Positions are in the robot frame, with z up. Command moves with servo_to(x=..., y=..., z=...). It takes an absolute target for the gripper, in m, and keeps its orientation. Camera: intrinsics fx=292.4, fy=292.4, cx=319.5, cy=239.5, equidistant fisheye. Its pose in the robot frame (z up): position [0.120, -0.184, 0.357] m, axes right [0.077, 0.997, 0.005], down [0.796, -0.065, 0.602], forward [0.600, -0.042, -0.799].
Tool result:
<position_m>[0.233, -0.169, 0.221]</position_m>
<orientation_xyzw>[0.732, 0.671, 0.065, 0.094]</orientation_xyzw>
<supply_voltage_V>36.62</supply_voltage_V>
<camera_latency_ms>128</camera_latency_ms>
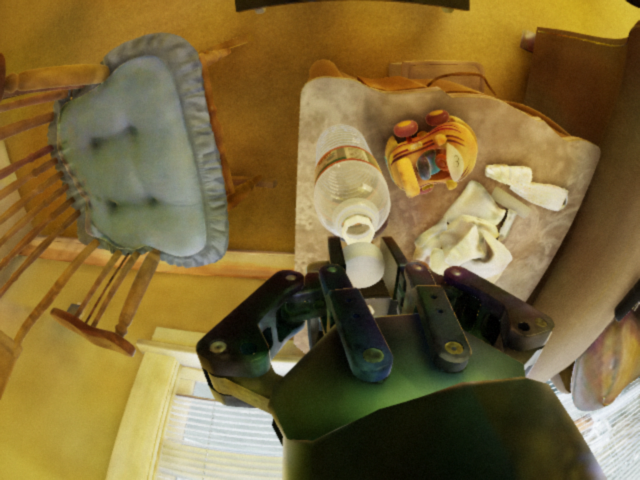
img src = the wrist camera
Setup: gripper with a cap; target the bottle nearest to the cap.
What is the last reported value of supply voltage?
36.62 V
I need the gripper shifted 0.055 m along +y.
servo_to(x=0.233, y=-0.114, z=0.221)
